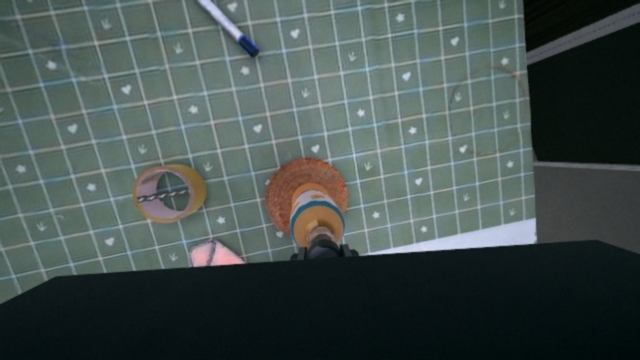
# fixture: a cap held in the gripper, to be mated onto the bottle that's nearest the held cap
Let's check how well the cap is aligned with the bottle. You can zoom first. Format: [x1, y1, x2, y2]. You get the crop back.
[260, 180, 360, 280]
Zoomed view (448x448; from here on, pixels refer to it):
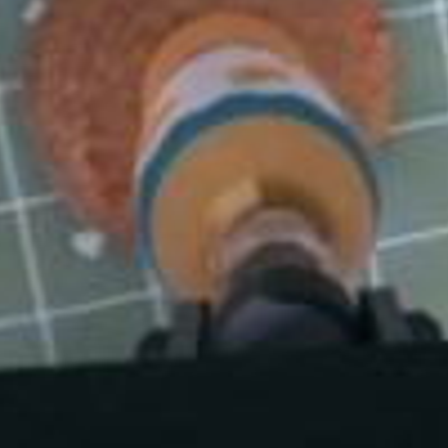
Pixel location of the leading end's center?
[286, 329]
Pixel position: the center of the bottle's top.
[279, 289]
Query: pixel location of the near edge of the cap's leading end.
[269, 262]
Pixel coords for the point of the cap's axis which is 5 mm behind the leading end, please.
[287, 341]
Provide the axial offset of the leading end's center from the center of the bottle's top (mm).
5.1
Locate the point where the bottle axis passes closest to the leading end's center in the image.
[282, 299]
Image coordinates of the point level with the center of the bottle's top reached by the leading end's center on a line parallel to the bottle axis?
[283, 318]
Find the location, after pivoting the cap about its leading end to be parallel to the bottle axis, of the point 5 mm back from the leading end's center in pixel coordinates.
[289, 341]
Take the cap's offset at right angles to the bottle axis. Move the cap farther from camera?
No
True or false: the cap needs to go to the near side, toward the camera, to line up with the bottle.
True
